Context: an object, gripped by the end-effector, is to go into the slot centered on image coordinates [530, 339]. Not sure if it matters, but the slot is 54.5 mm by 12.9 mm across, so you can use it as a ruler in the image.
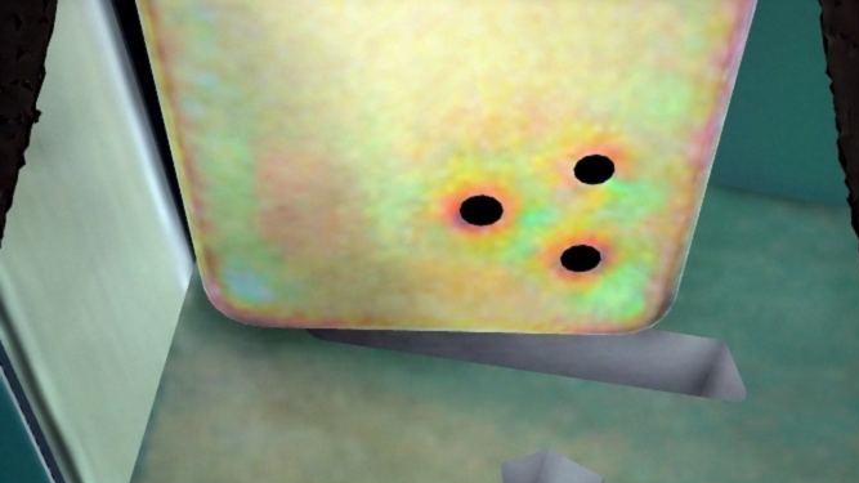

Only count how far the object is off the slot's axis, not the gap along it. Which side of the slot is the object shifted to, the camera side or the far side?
The camera side, 9.9 mm.
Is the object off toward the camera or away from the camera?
toward the camera
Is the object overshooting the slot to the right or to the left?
left
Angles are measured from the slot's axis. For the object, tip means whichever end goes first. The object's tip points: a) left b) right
b
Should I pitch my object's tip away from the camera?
No.
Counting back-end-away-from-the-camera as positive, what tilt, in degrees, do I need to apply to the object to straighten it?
18 degrees
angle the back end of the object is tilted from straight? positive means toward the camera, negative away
+18°
